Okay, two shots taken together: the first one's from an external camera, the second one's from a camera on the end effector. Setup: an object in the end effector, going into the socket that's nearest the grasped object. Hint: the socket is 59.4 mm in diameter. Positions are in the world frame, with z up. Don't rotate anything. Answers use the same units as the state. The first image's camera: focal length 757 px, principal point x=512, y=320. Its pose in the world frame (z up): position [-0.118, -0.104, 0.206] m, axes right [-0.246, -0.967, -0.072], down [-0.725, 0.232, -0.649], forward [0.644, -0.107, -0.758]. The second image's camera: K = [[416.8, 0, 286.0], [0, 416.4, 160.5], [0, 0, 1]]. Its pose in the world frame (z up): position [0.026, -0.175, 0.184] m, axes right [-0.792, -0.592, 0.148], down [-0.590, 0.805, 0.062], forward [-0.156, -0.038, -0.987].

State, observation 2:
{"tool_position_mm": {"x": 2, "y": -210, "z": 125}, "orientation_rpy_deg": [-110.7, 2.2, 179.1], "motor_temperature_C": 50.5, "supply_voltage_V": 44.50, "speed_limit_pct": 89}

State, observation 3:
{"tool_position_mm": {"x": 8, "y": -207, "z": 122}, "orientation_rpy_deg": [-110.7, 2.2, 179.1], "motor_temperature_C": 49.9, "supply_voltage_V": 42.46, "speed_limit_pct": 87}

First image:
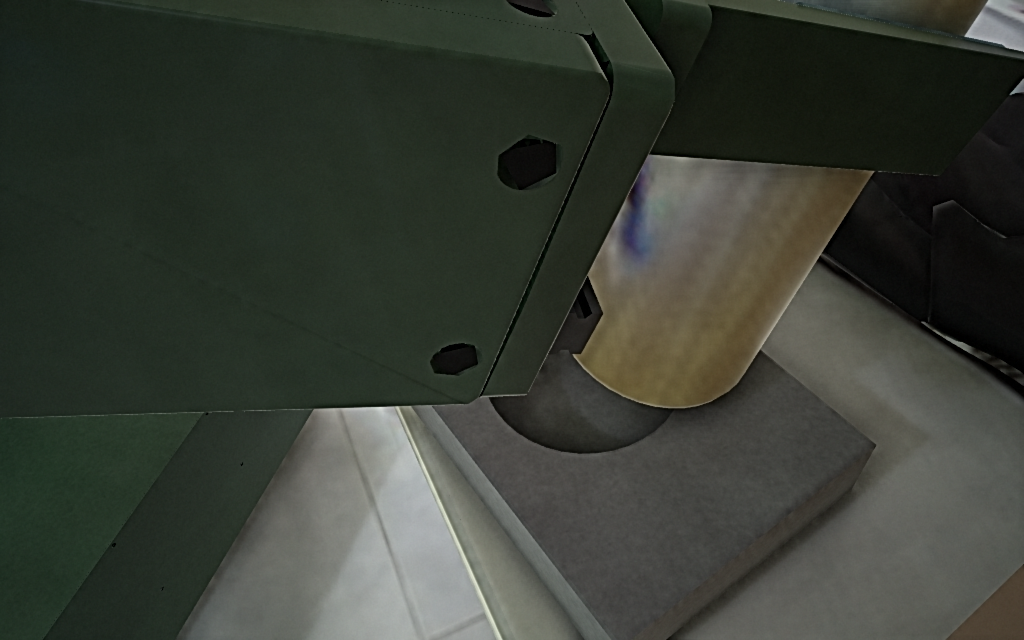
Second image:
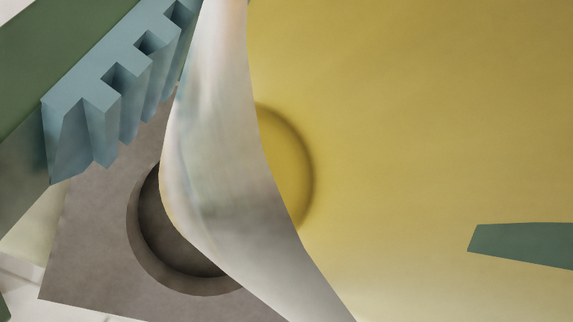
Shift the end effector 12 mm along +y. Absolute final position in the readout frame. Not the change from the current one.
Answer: {"x": 8, "y": -195, "z": 122}
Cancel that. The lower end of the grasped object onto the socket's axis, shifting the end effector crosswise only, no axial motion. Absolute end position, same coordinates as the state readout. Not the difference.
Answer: {"x": 8, "y": -186, "z": 122}
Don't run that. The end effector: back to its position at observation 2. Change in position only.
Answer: {"x": -6, "y": -3, "z": 3}
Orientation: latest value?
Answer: [-110.7, 2.2, 179.1]
